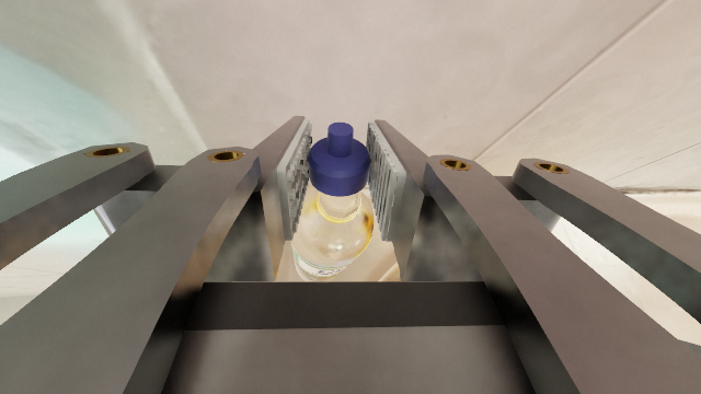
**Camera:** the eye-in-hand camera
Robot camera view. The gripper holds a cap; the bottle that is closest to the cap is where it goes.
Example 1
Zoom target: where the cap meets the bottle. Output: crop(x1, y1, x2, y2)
crop(280, 90, 420, 230)
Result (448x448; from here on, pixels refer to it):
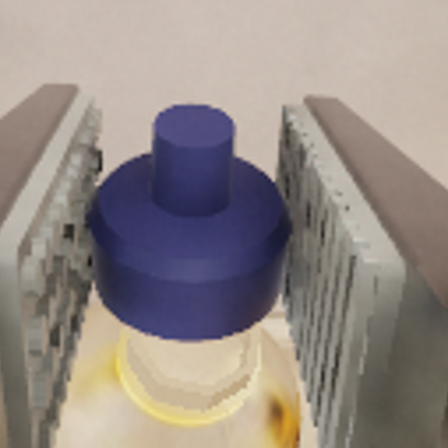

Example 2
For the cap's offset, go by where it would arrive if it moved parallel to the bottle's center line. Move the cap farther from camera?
No

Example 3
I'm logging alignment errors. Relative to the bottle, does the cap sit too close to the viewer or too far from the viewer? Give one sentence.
It sits too far from the viewer.

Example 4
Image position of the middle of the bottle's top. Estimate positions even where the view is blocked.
[197, 332]

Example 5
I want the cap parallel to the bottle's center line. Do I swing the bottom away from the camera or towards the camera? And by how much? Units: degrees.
away, 15°

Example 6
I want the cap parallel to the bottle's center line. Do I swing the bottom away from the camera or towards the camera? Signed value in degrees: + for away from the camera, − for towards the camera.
15

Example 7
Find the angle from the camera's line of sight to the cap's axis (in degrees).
47°

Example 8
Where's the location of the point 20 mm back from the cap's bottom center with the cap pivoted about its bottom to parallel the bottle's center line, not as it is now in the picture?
[214, 179]

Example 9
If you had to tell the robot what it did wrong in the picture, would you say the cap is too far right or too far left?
I'd say it's too far left.

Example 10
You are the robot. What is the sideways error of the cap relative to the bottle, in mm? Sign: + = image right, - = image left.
-3.6 mm

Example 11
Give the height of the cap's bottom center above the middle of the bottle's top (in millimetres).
11.5 mm

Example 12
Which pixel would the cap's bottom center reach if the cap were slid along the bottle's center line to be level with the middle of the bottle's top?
[178, 311]

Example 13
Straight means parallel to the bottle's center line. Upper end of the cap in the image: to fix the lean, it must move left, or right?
right

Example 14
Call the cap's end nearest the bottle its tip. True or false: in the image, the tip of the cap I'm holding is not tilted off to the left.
True

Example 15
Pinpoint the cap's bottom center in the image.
[188, 272]

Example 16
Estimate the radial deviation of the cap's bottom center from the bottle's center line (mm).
4.3 mm
